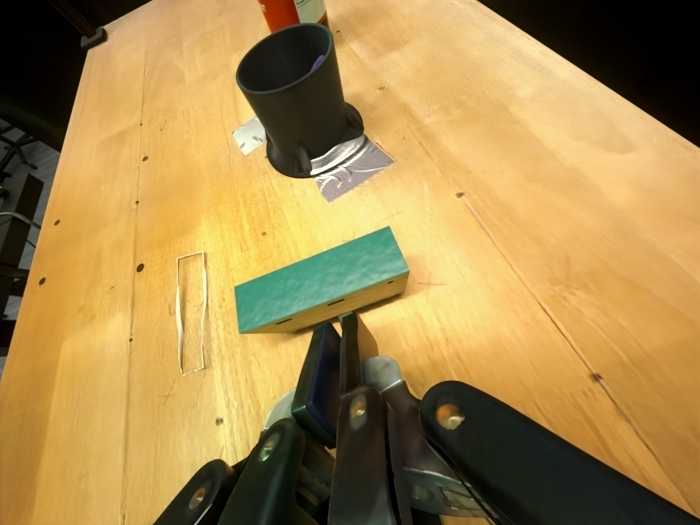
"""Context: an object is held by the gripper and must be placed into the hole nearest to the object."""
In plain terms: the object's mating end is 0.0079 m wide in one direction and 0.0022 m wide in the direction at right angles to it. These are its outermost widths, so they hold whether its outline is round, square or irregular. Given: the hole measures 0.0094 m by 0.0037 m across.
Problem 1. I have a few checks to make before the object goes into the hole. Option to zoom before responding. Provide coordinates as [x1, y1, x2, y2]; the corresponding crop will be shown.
[290, 250, 390, 350]
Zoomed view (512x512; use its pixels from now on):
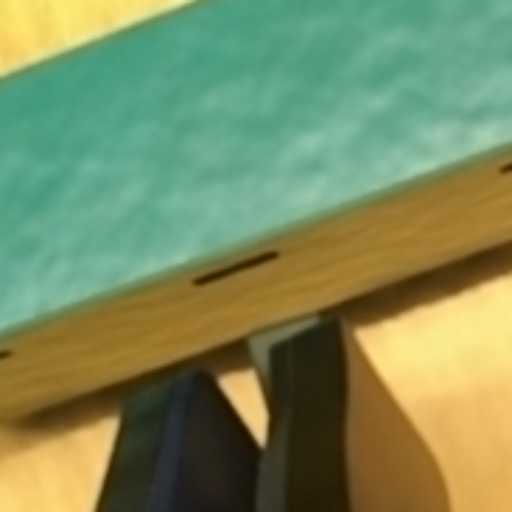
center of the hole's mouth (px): [235, 268]
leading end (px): [283, 320]
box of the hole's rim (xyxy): [188, 250, 282, 286]
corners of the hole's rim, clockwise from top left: [188, 282], [274, 250], [282, 255], [199, 286]
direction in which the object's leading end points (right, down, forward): [-0.29, -0.87, 0.39]
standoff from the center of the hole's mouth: 7.1 mm
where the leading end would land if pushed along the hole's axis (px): [262, 252]
